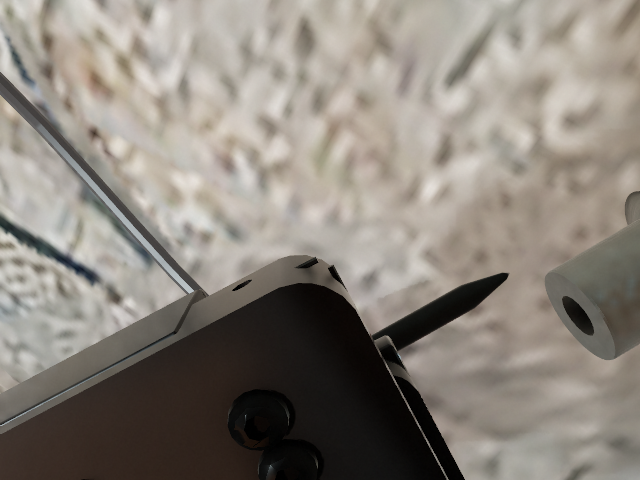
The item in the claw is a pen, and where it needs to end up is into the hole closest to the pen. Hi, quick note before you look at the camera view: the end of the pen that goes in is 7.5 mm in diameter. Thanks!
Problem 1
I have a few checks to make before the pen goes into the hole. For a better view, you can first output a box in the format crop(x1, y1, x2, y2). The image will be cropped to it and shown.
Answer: crop(360, 90, 640, 370)
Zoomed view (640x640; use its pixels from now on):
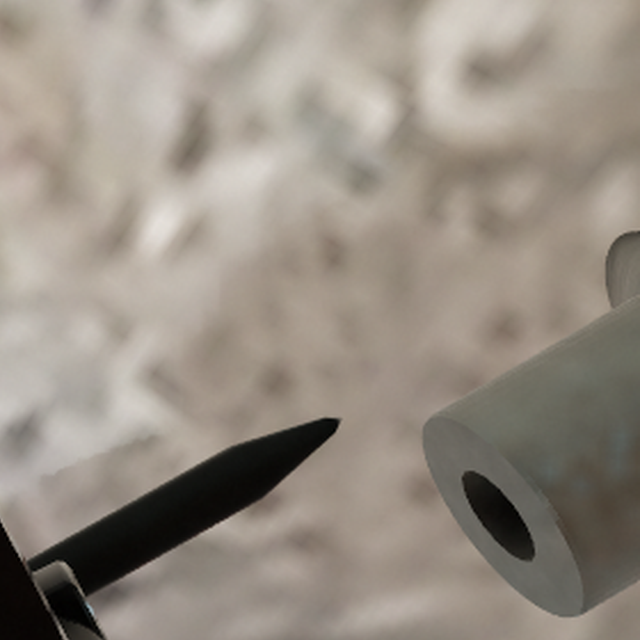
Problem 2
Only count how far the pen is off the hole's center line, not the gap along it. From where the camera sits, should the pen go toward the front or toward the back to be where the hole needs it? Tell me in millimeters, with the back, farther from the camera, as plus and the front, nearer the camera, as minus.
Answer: -2.2 mm
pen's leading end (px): [343, 417]
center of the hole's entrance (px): [497, 515]
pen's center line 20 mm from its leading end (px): [203, 496]
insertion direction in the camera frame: [0.87, -0.50, 0.03]
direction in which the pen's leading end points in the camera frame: [0.87, -0.48, 0.03]
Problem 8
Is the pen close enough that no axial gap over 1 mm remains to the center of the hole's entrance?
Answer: no
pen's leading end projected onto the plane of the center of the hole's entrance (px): [397, 385]
